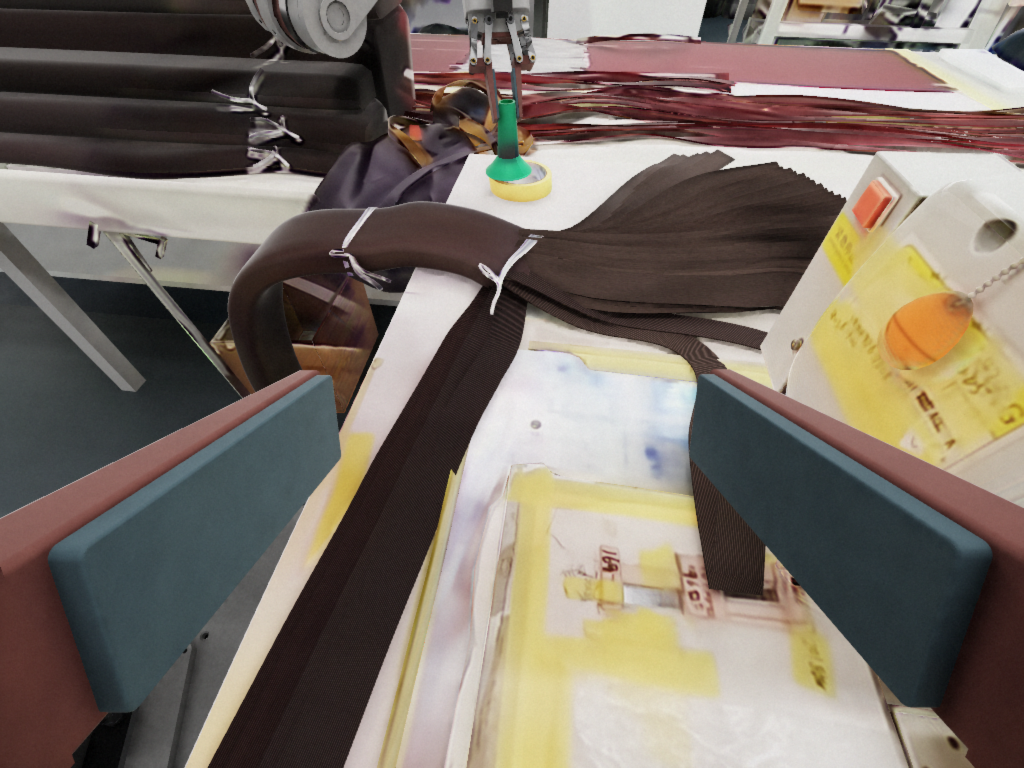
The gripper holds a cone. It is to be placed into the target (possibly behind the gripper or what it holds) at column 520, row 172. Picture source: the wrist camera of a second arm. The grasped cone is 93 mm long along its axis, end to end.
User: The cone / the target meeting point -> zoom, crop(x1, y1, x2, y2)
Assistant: crop(420, 70, 560, 210)
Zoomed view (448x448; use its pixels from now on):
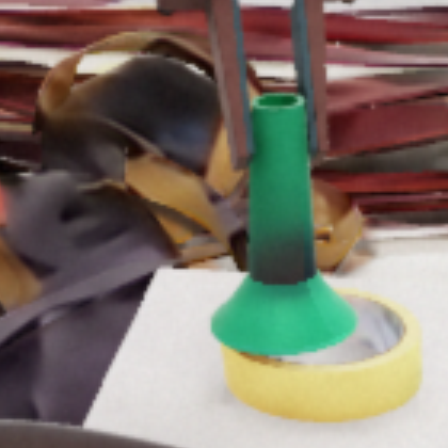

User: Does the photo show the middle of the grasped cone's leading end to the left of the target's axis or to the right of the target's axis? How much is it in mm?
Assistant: 17 mm left

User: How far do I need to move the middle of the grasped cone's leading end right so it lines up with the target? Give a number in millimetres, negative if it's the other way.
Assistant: 17

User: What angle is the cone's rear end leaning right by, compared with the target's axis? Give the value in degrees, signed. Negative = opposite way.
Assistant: -2

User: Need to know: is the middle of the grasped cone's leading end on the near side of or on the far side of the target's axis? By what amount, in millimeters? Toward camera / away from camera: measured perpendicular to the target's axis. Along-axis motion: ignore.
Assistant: Unclear from this view: somewhere between 11 mm to the near side and 3 mm to the far side. A closer look or another angle would help.

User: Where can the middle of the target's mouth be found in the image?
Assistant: (320, 328)

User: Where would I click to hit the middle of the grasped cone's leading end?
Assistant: (283, 324)

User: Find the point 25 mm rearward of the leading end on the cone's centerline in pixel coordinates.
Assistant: (281, 268)

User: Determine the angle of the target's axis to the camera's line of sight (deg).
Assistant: 66

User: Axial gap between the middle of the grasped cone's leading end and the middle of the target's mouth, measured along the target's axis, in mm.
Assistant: 4 mm

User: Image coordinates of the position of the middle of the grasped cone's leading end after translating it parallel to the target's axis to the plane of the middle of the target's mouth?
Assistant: (283, 333)

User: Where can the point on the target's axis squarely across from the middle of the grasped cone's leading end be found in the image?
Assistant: (320, 318)

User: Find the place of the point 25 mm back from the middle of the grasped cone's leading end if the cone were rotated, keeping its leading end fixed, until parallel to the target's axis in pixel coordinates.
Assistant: (283, 269)
